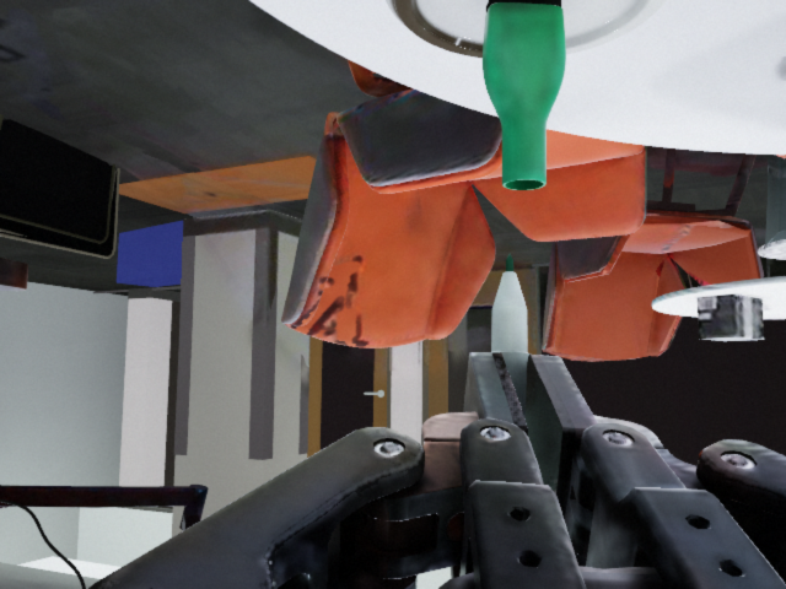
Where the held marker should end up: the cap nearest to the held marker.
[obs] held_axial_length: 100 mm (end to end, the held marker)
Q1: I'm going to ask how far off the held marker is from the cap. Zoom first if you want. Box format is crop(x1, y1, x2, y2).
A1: crop(400, 170, 620, 390)
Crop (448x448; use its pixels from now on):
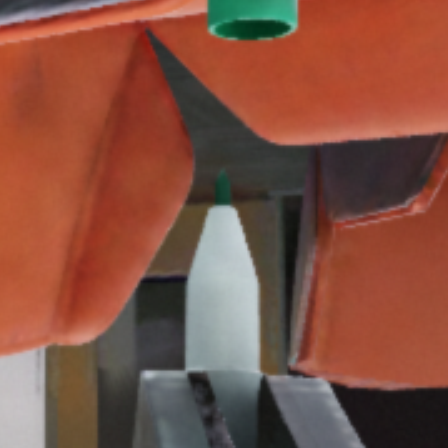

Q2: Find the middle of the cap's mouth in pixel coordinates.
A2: [252, 29]

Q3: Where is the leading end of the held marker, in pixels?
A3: [222, 167]

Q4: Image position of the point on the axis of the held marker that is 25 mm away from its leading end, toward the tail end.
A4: [222, 376]

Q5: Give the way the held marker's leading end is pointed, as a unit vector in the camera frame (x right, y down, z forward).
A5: [0.04, -0.98, 0.21]

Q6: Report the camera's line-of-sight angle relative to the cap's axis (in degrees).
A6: 75°

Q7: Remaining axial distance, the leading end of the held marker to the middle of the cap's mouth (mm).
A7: 16.8 mm

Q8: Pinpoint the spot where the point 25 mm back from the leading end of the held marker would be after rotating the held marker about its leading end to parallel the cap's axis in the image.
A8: [223, 377]

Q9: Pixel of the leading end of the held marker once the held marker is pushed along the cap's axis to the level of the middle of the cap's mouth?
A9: [222, 29]

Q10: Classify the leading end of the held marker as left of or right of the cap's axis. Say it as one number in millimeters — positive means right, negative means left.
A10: -3.5

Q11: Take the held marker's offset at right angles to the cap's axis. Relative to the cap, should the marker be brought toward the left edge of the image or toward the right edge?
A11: It should be brought toward the right edge.

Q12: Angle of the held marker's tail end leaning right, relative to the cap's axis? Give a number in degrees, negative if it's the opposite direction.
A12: 0

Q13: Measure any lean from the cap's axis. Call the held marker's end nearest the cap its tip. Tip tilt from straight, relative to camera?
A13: 5° away from the camera.

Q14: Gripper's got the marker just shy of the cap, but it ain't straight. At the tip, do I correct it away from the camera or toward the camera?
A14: Toward

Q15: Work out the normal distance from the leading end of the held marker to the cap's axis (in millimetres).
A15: 3.5 mm
